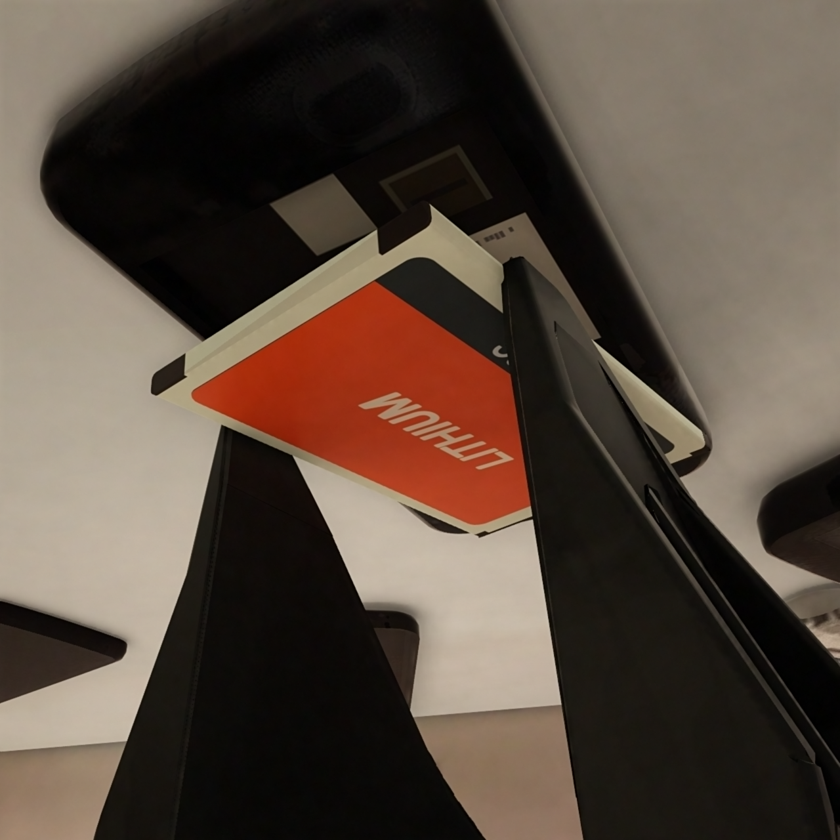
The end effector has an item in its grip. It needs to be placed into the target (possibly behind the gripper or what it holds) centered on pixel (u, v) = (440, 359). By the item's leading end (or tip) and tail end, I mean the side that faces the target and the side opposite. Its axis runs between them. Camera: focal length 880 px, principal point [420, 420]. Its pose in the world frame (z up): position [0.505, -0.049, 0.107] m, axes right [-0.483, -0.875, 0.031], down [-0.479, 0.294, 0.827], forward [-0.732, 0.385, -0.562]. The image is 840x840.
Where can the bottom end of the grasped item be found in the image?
[458, 406]
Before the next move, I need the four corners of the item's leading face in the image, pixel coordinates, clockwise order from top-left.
[152, 374], [426, 197], [706, 432], [476, 522]
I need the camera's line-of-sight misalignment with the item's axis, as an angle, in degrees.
59
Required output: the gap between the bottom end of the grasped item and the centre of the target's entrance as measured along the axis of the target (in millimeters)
6.9
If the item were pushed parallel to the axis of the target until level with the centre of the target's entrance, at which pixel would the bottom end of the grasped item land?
[456, 375]
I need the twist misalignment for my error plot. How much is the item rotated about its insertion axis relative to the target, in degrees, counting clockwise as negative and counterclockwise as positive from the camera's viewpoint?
10°
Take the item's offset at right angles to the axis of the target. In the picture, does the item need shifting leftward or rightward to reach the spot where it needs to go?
It needs shifting leftward.
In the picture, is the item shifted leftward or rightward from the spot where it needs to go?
It's shifted rightward.
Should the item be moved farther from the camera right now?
No
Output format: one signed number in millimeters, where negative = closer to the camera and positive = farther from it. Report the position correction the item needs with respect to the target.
-4.8
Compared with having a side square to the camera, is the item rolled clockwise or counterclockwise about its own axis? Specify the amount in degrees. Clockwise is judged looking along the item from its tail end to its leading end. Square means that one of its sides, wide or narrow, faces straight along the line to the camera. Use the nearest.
33° counterclockwise
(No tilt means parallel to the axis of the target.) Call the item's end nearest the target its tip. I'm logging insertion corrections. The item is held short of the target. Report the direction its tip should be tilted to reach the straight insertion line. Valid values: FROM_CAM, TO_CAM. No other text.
FROM_CAM
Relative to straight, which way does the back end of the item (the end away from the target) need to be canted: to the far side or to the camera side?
Camera side
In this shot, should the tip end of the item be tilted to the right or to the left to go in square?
It should be tilted to the right.
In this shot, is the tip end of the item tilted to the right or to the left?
It's tilted to the left.
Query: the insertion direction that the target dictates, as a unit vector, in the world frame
[0.00, 0.00, -1.00]
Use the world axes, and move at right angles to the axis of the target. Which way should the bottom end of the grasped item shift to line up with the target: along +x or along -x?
+x
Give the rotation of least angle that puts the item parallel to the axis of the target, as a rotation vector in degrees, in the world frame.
[-1, 5, 0]
